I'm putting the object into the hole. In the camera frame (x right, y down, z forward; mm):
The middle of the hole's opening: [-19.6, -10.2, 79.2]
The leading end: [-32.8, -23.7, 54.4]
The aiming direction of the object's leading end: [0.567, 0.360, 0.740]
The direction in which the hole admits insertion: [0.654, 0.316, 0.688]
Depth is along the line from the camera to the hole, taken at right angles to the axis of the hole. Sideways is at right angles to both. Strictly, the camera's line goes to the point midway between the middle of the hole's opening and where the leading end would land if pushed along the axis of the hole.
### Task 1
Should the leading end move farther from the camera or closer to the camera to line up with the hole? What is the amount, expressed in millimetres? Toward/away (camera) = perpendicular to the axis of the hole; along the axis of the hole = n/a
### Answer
5.5 mm farther
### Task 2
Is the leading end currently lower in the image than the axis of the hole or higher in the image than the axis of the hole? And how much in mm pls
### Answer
6.7 mm higher
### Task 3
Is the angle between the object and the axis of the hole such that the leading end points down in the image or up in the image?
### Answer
Down
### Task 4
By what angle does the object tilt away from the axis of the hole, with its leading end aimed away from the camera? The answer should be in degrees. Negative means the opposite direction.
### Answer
4
